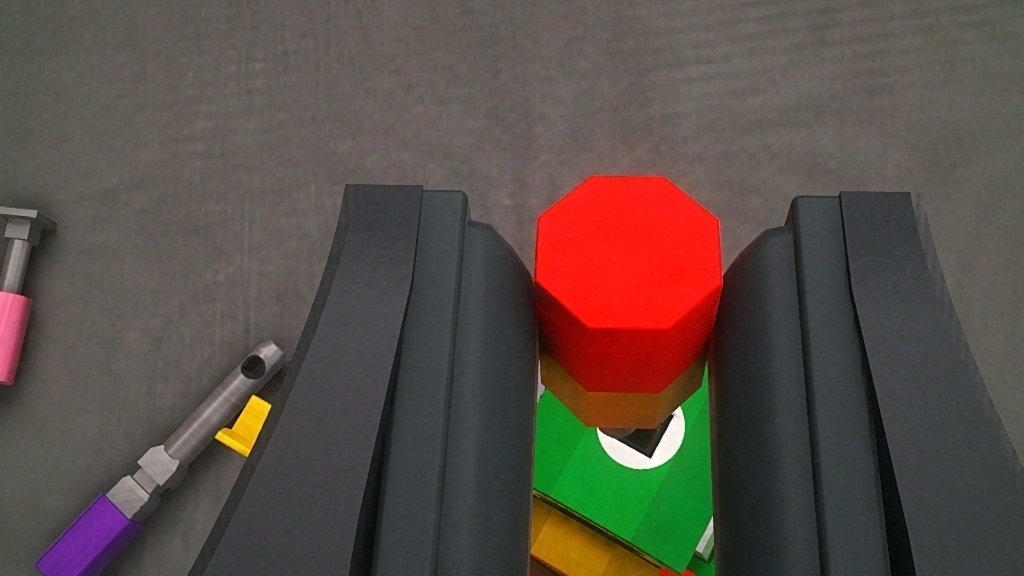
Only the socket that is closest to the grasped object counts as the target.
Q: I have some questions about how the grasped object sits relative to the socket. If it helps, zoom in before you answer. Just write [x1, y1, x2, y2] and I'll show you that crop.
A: [440, 266, 750, 576]
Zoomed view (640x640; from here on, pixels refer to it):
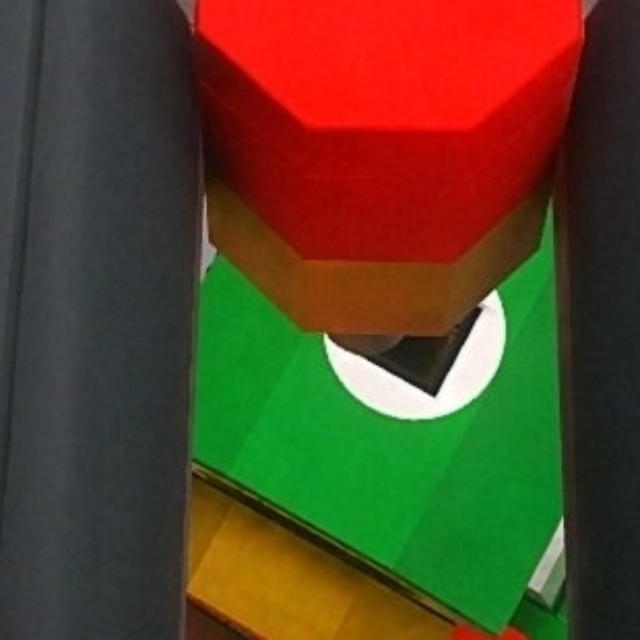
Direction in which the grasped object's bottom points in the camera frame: [0.05, 0.52, 0.85]
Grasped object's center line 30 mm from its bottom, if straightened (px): [374, 241]
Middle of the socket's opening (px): [414, 327]
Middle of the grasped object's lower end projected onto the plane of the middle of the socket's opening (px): [356, 393]
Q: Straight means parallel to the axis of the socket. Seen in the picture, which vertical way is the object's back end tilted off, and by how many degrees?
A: Up, 17°
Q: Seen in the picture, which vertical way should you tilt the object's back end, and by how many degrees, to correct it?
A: Down, 17°
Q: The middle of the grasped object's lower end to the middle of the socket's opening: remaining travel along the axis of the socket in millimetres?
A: Can't tell exactly from nearly end-on: probably 35 to 52 mm. A side view would help.
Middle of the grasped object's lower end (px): [363, 328]
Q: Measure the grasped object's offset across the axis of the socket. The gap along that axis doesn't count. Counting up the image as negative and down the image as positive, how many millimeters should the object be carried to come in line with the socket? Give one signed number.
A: -4.6 mm
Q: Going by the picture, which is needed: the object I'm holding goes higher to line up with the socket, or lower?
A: higher
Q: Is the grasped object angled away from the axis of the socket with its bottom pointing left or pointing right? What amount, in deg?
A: Left, 1°
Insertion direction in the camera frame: [0.08, 0.24, 0.97]
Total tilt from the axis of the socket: 17°
